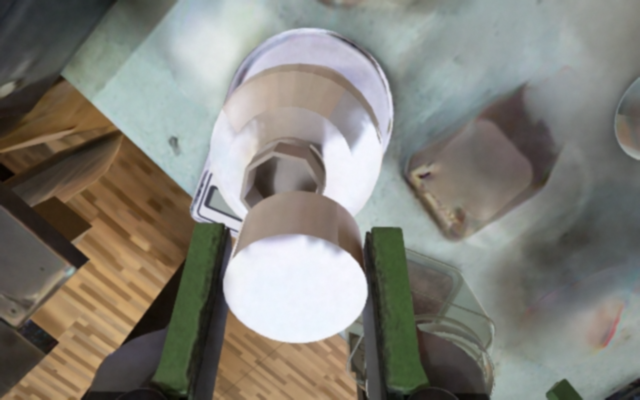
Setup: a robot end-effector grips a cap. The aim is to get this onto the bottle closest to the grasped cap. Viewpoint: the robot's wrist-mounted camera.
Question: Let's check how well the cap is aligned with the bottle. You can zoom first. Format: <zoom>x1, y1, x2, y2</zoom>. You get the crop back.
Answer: <zoom>180, 90, 410, 320</zoom>
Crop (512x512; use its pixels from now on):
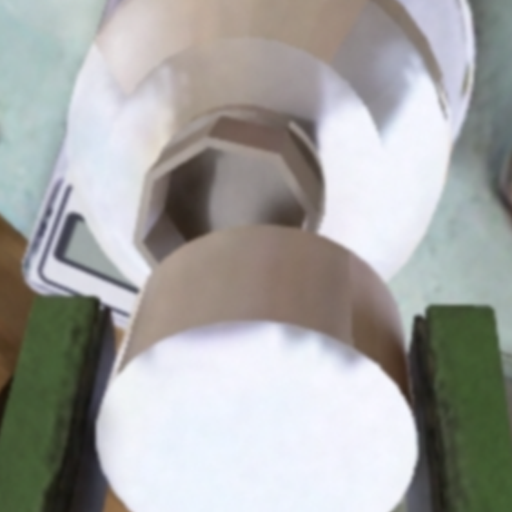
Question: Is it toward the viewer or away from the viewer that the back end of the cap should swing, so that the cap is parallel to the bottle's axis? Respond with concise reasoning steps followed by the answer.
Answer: If it were straight, the cap would be seen about 25° from end-on
It's seen about 37° from end-on
Its back end leans 37 - 25 = 12° away from the viewer, so its leading end points toward the viewer
Answer: Toward
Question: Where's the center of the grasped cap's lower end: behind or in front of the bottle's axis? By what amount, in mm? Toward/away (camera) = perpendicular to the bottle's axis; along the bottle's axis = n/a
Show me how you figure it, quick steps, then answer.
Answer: Leading end at [267, 343], bottle at [225, 229]
Gap along the axis ≈ 25.8 mm
Pushed straight on, it lands at [279, 269]
Its miss has a component of 24.5 px away from the viewer
Scale that way ≈ 6.44 px/mm
Offset = 24.5 / 6.44 = 3.8 mm
Answer: Behind, 3.8 mm
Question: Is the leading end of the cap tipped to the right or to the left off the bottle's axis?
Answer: Left
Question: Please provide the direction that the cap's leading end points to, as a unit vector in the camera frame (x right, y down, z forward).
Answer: [0.02, -0.51, 0.86]
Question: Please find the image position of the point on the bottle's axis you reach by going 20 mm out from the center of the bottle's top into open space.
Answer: [206, 279]
